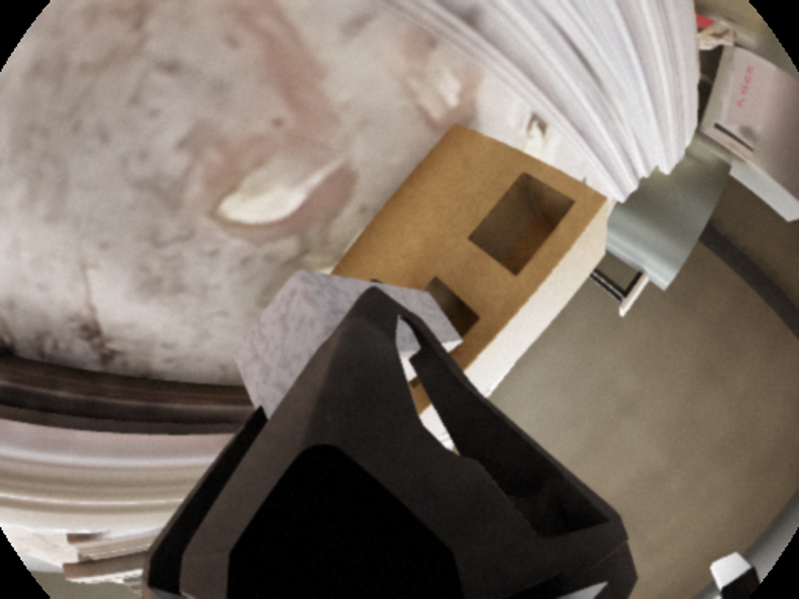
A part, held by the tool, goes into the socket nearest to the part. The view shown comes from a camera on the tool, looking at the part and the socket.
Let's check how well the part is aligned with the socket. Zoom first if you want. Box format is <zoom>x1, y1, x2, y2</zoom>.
<zoom>220, 160, 510, 450</zoom>
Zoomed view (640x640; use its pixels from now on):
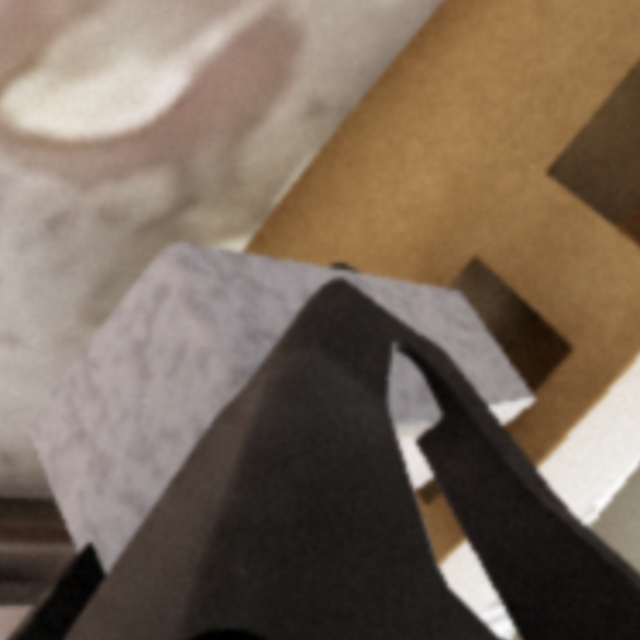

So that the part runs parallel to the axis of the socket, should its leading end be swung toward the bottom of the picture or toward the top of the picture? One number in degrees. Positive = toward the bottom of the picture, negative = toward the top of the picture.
10

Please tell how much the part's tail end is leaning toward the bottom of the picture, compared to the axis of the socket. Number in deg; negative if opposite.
10

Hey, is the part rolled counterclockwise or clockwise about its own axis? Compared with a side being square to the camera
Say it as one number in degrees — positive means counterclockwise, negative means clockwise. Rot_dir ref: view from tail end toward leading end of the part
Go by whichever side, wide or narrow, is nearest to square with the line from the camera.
28

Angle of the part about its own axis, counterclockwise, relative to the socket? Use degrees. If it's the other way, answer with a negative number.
-12

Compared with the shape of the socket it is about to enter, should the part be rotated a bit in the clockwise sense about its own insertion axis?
No

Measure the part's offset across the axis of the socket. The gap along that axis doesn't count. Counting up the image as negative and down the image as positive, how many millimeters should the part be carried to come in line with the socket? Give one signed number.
-4.6 mm

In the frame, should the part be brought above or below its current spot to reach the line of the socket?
Above

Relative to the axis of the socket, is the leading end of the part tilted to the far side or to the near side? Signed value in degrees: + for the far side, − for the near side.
6

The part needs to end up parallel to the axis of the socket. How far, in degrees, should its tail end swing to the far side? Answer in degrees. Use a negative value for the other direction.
6
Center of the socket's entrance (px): [452, 378]
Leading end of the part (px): [428, 401]
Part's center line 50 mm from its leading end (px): [187, 431]
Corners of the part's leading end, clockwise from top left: [333, 403], [463, 290], [538, 398], [394, 505]
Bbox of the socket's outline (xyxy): [348, 254, 574, 506]
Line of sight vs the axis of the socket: 30°
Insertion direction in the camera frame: [0.54, 0.25, 0.81]
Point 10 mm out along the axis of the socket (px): [421, 367]
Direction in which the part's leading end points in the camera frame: [0.50, 0.05, 0.86]
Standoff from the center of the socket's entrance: 0.52 cm
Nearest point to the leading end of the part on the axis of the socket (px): [436, 373]
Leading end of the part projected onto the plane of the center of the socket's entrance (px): [444, 406]
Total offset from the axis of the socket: 0.46 cm
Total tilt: 12°
